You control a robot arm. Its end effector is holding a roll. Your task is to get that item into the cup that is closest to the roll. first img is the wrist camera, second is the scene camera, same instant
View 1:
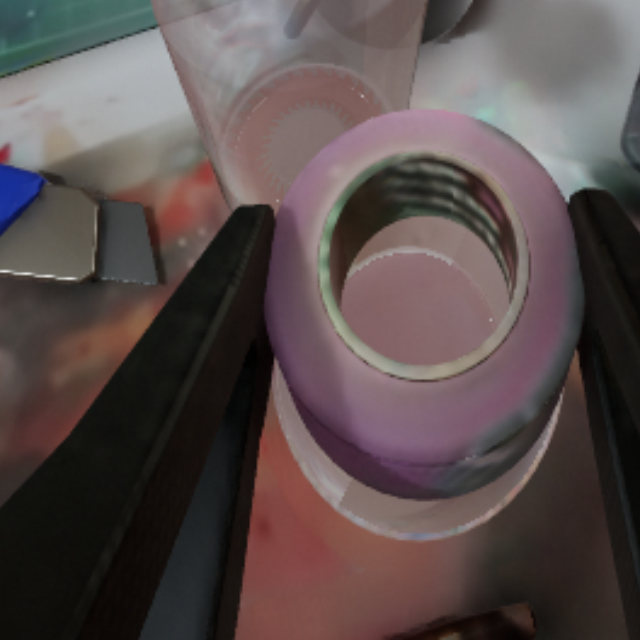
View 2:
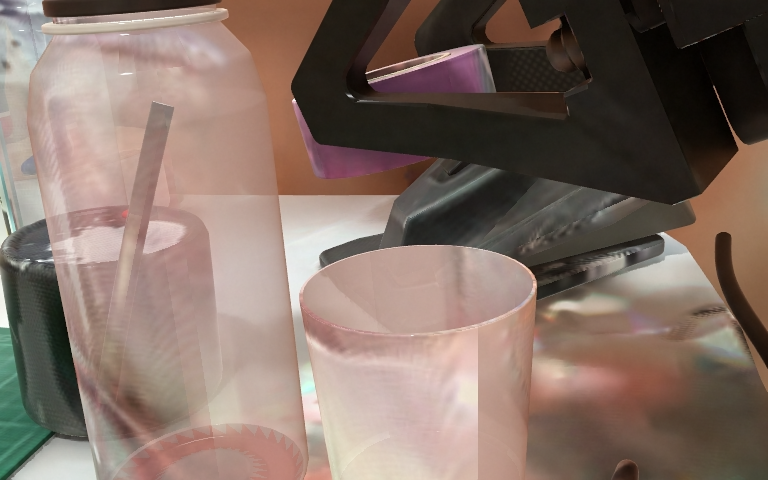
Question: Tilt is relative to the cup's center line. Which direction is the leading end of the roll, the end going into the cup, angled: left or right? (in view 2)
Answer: right

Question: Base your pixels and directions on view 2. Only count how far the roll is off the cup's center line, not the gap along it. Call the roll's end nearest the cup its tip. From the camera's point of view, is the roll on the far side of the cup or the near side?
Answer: The near side

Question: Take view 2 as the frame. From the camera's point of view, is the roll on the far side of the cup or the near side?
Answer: The near side

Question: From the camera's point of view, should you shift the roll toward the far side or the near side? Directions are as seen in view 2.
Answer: The far side

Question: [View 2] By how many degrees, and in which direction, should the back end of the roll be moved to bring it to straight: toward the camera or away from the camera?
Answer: 4°, toward the camera

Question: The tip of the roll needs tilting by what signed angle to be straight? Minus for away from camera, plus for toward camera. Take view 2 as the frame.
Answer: -4°
